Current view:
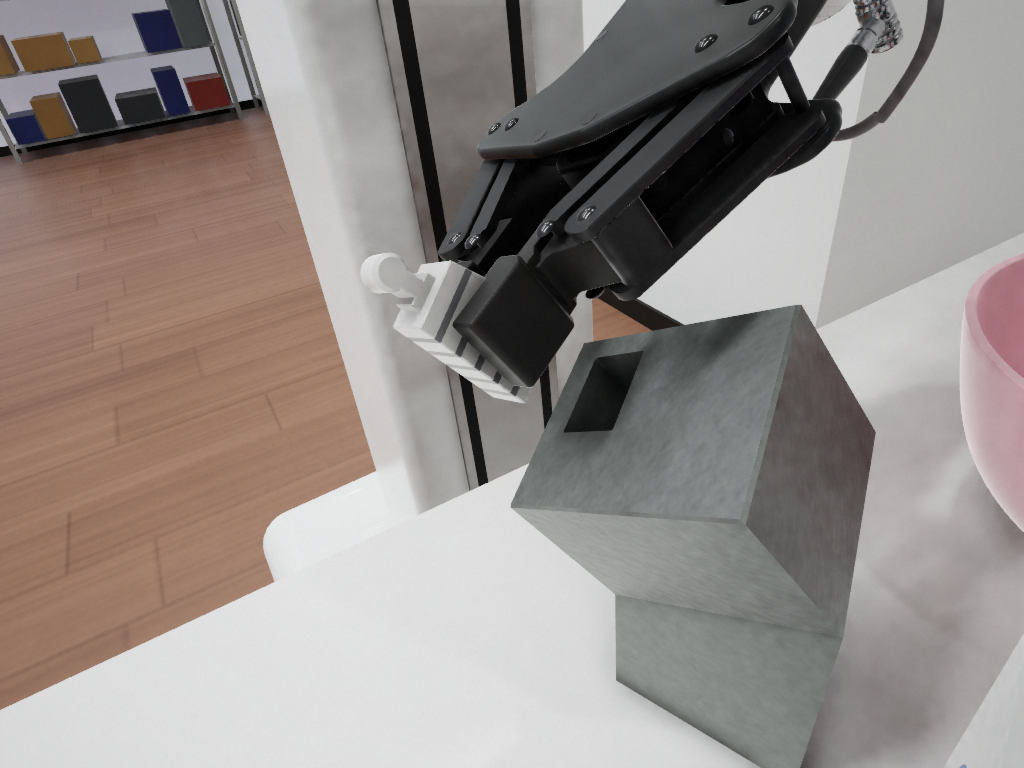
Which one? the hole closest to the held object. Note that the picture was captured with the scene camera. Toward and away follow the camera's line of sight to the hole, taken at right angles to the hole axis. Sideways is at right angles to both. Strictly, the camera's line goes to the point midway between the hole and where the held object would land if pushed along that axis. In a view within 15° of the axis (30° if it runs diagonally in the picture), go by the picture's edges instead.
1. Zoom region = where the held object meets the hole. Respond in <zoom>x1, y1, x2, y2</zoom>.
<zoom>280, 30, 720, 470</zoom>
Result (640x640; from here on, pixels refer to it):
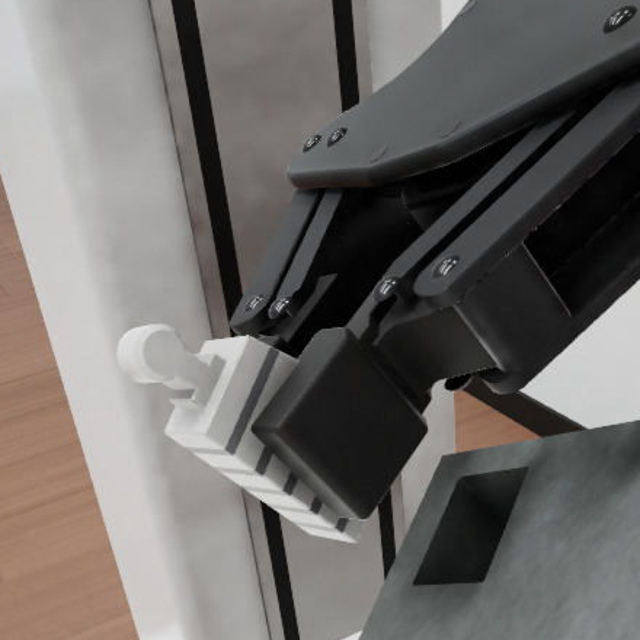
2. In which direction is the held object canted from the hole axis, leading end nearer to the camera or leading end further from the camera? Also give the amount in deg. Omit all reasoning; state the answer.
further, 6 degrees
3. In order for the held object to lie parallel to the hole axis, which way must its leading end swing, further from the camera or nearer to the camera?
nearer
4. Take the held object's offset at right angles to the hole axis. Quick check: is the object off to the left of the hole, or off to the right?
It's off to the left.
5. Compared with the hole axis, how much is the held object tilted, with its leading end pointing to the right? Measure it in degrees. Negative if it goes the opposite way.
+13
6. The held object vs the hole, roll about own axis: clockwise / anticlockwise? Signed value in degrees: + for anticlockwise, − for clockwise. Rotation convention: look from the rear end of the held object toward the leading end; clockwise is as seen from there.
-13
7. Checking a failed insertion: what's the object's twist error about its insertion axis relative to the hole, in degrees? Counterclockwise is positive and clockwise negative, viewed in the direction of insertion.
-13°
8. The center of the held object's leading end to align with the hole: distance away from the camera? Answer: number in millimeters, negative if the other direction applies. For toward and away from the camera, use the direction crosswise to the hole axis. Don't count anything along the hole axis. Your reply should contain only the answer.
+0.5
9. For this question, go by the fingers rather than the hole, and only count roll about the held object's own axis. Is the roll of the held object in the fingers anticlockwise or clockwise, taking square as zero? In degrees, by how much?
clockwise, 1 degree
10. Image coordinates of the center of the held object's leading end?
[359, 476]
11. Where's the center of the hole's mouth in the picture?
[470, 525]
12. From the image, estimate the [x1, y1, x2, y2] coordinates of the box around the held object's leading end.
[310, 415, 410, 544]
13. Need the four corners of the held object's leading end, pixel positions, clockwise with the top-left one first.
[360, 415], [410, 416], [357, 544], [310, 534]
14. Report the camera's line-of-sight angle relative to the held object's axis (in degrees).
56 degrees
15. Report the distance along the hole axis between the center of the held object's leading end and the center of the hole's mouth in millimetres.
20.4 mm
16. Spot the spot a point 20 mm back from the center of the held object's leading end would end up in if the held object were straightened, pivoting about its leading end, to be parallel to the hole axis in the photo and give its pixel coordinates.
[269, 383]
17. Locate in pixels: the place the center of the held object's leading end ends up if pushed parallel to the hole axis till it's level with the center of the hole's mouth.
[437, 558]
